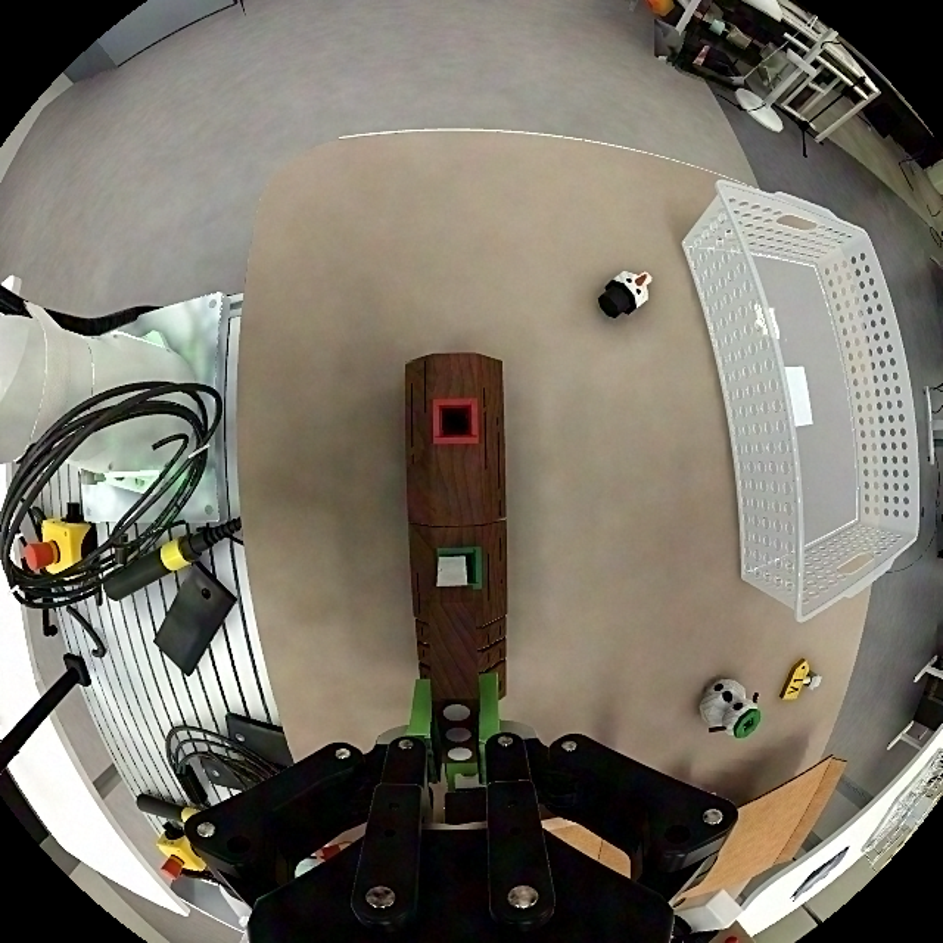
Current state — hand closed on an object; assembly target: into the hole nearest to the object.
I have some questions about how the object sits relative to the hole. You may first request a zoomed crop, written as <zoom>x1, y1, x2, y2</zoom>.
<zoom>370, 510, 520, 660</zoom>
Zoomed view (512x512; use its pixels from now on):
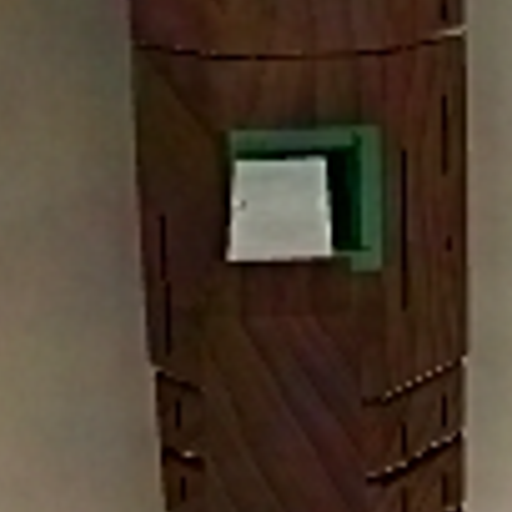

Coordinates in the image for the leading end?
[282, 187]

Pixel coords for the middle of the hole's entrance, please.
[305, 201]

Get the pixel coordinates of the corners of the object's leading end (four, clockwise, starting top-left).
[243, 155], [318, 152], [320, 217], [247, 220]

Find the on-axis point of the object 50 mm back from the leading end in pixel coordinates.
[283, 409]

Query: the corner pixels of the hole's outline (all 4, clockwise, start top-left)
[253, 154], [355, 151], [357, 247], [257, 251]

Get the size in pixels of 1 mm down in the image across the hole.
6.8

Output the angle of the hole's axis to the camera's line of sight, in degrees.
15°

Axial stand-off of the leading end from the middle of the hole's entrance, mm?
Unclear at this size: roughly 0 to 19 mm. A closer look would settle it.

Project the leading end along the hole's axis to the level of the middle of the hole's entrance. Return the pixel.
[281, 177]

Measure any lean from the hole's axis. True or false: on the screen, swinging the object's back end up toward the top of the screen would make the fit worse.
False

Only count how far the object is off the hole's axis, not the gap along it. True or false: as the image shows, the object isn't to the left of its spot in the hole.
False

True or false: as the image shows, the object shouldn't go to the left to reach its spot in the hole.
True

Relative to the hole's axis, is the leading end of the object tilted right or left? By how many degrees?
right, 1°

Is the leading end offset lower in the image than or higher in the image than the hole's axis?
higher

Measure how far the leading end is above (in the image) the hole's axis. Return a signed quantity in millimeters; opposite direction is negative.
3.5

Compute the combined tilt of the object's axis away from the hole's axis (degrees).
13°
